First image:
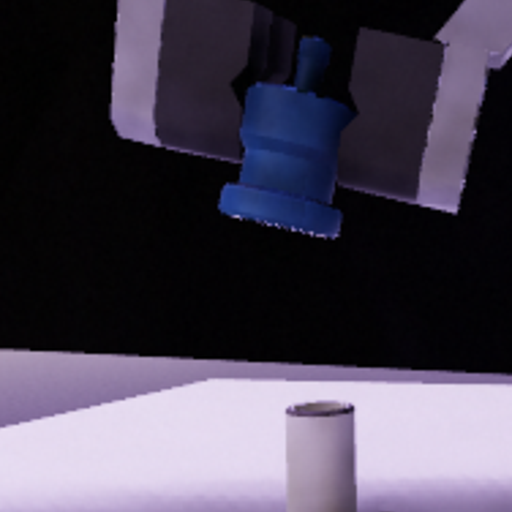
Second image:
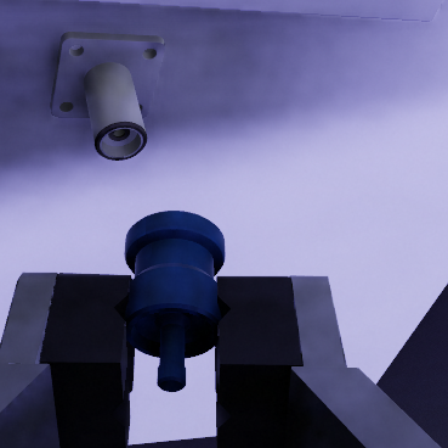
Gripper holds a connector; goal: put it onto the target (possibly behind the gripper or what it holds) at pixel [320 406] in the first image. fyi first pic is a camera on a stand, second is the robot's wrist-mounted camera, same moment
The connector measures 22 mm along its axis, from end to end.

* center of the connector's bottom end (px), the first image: (278, 226)
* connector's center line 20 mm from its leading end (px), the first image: (313, 56)
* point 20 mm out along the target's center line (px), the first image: (317, 240)
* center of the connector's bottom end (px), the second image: (175, 240)
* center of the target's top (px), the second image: (121, 143)
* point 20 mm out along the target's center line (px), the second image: (144, 244)
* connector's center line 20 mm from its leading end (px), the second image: (171, 372)
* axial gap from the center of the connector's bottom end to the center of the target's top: 2.15 cm
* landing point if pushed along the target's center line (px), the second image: (147, 132)
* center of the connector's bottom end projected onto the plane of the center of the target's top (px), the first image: (282, 408)
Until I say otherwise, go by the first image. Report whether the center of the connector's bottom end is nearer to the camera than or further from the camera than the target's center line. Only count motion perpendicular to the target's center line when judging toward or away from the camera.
nearer
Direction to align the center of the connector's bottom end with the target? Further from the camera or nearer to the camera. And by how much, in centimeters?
further, 0.07 cm
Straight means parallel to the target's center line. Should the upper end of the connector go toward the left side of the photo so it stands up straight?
Yes
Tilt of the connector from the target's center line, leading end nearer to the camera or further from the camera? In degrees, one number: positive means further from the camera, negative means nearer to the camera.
3
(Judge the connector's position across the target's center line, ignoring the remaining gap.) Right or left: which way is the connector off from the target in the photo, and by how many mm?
Left, 4.4 mm
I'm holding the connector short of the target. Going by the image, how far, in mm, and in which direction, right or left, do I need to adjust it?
4.4 mm, right
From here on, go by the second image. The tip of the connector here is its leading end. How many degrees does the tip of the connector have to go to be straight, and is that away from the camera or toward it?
2°, toward the camera
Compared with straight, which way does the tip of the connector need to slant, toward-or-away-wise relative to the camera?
Toward the camera
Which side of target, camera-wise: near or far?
Near.
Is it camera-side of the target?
Yes.
